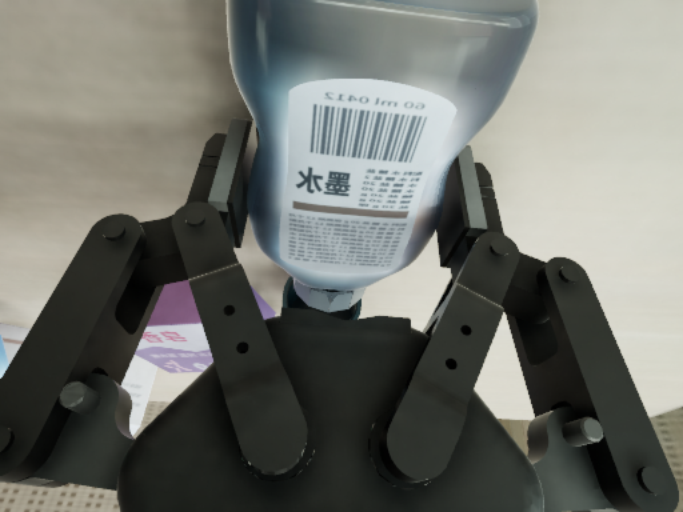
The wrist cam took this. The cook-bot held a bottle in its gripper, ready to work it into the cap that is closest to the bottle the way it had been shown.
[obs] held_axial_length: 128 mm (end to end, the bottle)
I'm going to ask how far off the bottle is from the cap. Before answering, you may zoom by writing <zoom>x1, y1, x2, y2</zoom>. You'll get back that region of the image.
<zoom>160, 30, 520, 390</zoom>
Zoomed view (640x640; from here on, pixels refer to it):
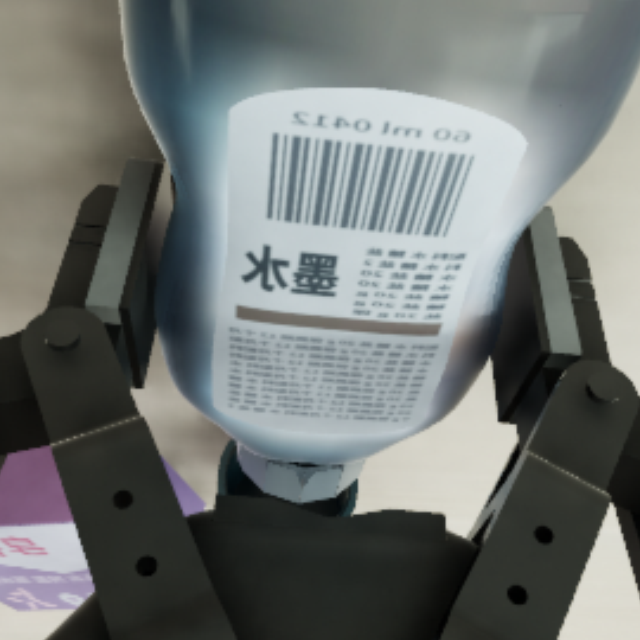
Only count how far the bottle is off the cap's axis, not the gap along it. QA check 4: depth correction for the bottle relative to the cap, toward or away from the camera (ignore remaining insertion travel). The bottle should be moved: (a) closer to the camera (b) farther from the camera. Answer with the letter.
a
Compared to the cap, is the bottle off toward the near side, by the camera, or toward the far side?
Toward the far side, 1.4 mm.
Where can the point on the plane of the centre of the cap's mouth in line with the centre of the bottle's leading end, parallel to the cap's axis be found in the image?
(296, 475)
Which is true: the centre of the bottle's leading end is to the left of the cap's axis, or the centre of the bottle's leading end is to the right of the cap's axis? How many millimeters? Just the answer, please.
Right, 2.2 mm
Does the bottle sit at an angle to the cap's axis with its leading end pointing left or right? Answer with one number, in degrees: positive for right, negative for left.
-1.1
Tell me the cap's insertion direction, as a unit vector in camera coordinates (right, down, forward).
[-0.10, 0.56, 0.82]
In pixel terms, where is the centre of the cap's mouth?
(288, 478)
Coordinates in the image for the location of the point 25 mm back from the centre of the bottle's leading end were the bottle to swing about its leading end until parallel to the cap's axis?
(309, 386)
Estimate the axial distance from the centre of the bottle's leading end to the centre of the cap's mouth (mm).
18.3 mm
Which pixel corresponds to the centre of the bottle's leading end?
(301, 441)
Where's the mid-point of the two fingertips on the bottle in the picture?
(337, 220)
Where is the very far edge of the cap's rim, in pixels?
(295, 426)
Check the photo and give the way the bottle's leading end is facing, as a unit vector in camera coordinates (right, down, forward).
[-0.12, 0.54, 0.83]
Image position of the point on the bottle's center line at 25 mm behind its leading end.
(311, 388)
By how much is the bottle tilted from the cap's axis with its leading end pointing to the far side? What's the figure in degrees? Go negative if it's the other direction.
1.1
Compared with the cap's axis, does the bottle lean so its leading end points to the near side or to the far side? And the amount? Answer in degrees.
Far side, 1.1 degrees
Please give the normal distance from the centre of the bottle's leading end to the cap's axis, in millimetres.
2.6 mm
